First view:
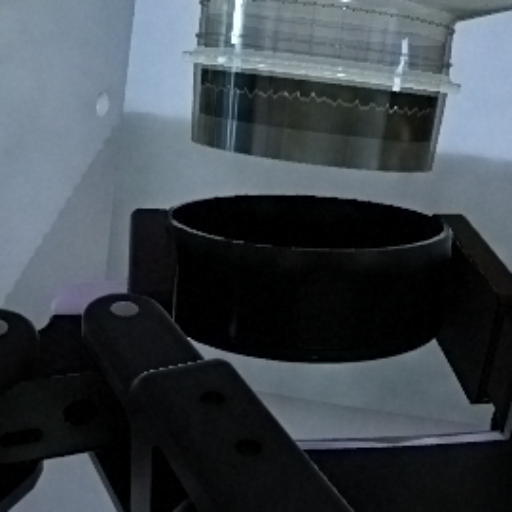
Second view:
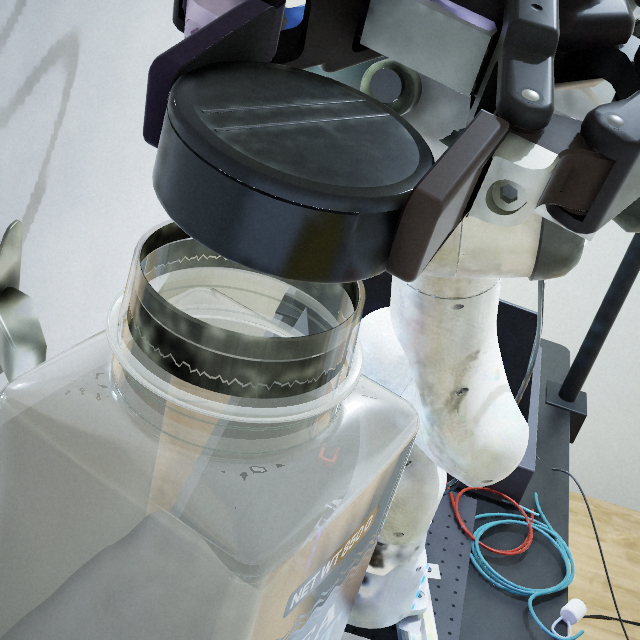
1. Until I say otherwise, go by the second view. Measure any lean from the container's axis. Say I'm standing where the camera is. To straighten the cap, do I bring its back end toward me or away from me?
Away
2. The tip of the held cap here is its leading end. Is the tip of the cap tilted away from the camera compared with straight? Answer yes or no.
yes
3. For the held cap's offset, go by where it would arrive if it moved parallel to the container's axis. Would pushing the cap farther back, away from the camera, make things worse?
Yes
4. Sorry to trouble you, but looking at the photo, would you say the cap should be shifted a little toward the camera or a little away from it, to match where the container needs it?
toward
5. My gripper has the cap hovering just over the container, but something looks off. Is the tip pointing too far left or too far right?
Too far left.
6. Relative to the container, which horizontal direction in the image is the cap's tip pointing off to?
Left
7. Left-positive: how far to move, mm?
3 mm
